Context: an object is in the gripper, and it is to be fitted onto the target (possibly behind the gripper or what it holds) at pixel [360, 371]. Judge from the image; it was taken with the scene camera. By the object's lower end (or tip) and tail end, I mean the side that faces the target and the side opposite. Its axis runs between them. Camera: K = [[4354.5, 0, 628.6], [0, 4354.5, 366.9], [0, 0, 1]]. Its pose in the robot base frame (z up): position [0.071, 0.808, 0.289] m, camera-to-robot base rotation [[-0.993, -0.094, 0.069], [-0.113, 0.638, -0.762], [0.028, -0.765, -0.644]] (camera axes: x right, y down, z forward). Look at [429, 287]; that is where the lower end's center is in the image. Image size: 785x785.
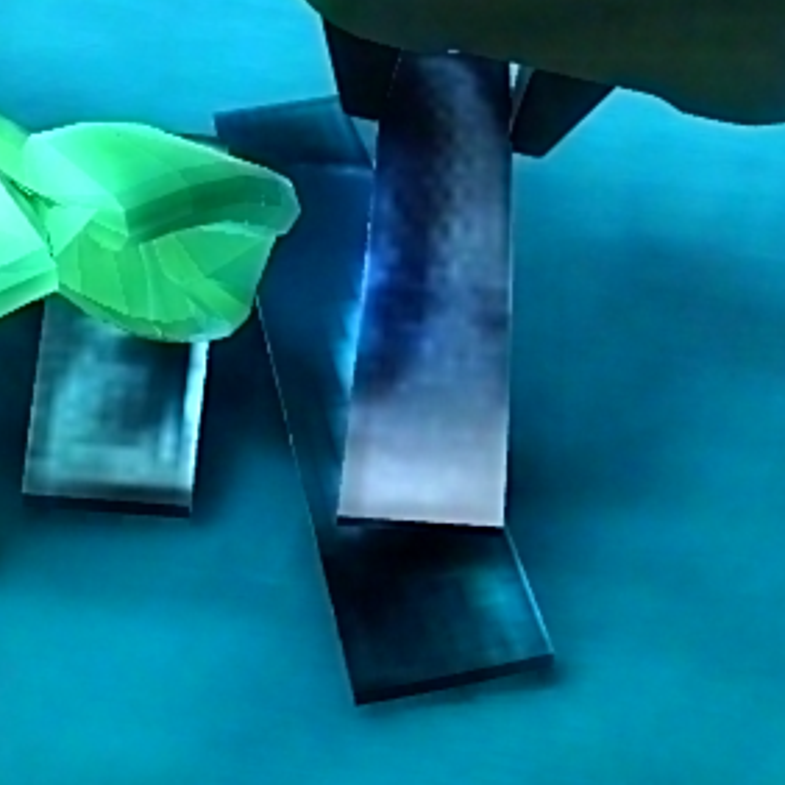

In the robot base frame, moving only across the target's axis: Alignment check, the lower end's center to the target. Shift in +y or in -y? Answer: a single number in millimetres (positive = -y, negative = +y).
-3
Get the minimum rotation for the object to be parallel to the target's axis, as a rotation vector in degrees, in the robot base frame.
[12, 7, 0]
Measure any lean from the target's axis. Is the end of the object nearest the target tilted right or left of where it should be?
left
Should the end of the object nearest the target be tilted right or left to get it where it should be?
right
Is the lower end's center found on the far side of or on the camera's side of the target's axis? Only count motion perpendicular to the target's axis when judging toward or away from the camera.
Far side
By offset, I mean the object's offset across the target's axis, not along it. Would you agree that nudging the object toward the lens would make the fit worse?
No
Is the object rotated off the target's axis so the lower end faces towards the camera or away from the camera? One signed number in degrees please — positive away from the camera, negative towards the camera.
12.7
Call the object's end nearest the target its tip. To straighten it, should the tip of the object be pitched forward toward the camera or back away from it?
The tip should be pitched forward toward the camera.
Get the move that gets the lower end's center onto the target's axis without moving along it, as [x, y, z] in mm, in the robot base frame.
[6.7, 2.8, 0.0]
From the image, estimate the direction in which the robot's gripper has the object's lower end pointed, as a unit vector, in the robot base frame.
[0.12, -0.20, -0.97]
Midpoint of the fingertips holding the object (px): [455, 103]
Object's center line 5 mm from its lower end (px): [434, 256]
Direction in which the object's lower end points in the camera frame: [-0.12, 0.60, 0.79]
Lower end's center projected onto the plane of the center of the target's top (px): [430, 360]
